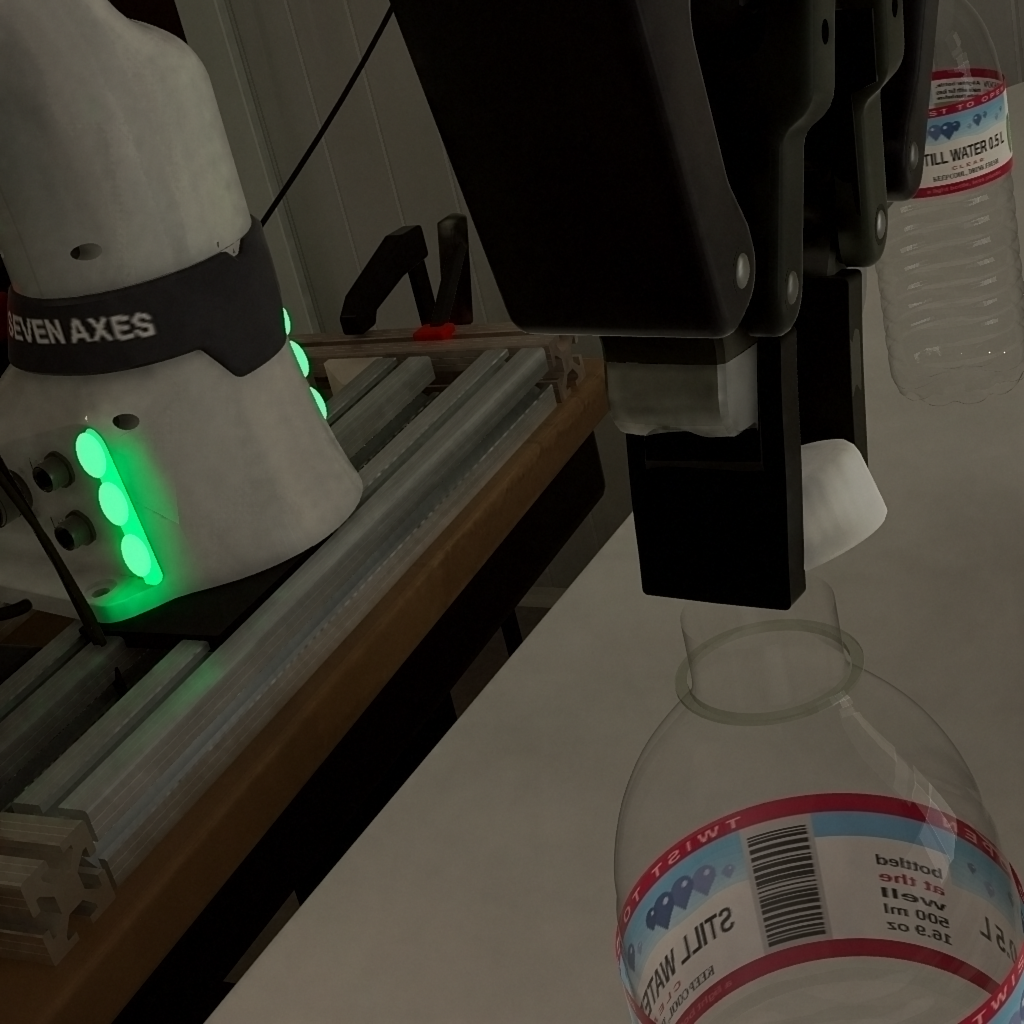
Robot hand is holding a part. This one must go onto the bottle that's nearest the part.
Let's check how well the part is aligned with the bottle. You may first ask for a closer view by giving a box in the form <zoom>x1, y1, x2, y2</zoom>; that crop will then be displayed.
<zoom>570, 370, 1010, 810</zoom>
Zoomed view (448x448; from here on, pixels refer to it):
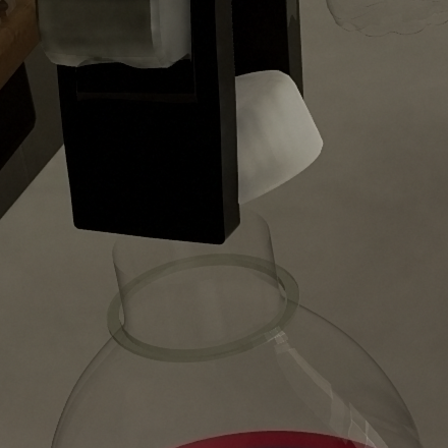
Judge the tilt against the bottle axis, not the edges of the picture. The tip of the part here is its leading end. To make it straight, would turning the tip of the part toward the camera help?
No
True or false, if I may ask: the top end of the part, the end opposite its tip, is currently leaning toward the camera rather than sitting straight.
False
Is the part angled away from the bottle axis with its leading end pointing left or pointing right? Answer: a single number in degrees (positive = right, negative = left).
13.3
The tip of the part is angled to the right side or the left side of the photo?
It is angled to the right side.
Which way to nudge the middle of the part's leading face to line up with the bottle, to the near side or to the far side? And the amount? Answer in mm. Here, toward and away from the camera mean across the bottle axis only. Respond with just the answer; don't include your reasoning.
3.7 mm to the near side
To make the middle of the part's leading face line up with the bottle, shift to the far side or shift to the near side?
near side
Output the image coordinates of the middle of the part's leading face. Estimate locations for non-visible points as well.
[229, 184]
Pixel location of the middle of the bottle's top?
[190, 241]
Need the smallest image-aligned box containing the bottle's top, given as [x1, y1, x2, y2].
[111, 202, 269, 284]
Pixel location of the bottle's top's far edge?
[184, 204]
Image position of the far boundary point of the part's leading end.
[229, 160]
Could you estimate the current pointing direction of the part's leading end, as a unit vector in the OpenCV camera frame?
[0.42, 0.90, 0.14]
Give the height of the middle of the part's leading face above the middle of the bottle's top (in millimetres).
6.0
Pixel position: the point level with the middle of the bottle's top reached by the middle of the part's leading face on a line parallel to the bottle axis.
[235, 220]
